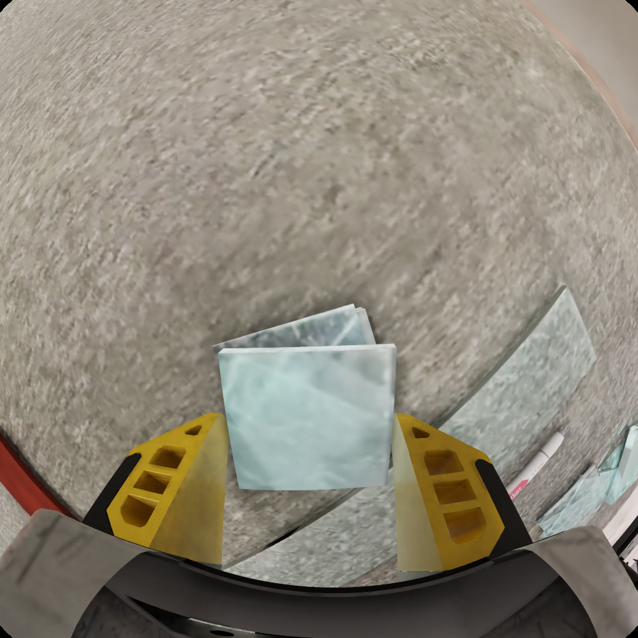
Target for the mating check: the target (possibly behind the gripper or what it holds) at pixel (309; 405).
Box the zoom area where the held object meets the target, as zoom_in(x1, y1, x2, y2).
zoom_in(160, 230, 470, 540)
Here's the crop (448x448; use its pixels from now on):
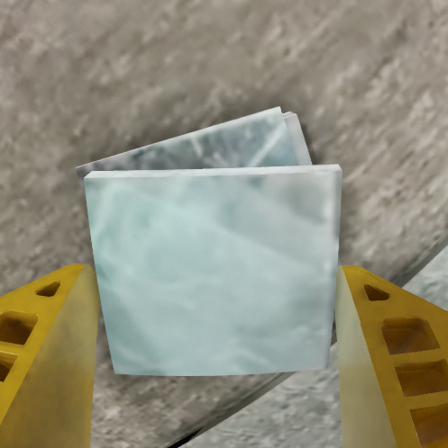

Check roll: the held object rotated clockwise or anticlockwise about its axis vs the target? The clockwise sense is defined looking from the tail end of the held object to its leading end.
clockwise

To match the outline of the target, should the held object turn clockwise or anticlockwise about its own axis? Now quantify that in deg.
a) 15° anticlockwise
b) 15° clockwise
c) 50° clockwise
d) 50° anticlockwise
a

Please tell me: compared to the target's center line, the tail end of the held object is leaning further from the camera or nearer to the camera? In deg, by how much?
further, 5°

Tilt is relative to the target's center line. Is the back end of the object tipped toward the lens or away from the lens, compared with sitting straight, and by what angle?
Away from the lens, 5°

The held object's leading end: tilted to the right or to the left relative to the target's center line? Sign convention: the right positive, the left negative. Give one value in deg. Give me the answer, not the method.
+6

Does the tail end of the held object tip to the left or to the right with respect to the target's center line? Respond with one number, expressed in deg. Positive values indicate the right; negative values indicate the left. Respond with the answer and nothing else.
-6

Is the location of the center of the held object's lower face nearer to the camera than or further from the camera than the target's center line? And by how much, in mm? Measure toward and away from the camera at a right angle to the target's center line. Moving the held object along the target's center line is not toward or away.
further, 4 mm

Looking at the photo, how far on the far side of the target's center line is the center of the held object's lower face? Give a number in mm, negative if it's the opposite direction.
+4

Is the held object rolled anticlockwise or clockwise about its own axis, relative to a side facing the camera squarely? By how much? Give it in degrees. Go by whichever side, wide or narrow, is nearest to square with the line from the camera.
anticlockwise, 11°
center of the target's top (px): x=216, y=253
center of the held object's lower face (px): x=215, y=280
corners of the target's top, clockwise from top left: x=72, y=167, x=288, y=101, x=345, y=319, x=156, y=372
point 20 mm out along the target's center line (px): x=218, y=281
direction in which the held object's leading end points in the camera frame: [0.05, -0.20, 0.98]
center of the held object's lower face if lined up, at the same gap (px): x=217, y=268
